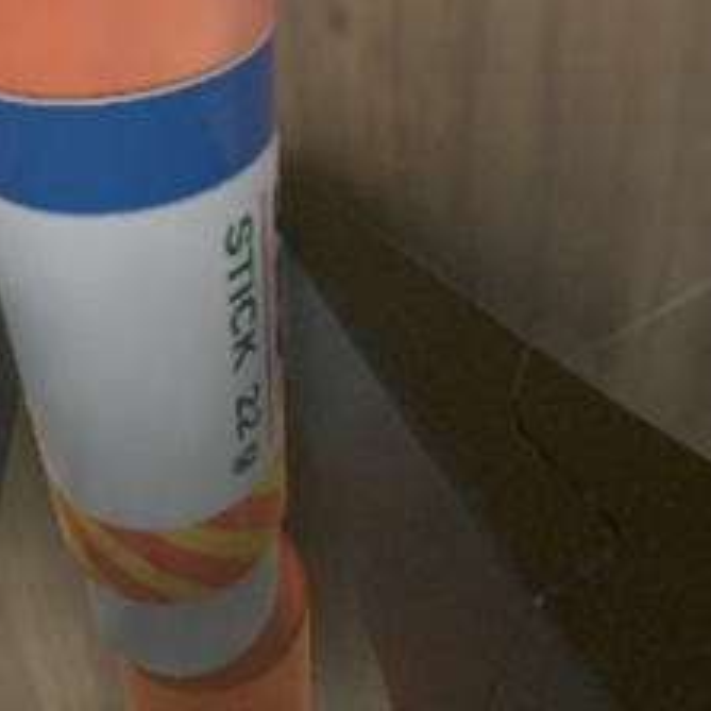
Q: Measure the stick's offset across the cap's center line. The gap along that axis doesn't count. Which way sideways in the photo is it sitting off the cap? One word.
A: left

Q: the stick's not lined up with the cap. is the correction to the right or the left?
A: to the right

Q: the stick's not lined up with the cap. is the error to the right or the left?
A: to the left

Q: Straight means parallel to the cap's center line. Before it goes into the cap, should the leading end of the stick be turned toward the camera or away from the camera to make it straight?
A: toward

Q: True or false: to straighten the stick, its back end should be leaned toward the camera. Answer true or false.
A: false

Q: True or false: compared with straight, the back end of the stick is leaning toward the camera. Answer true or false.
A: true

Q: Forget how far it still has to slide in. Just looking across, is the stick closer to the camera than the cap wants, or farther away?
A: closer
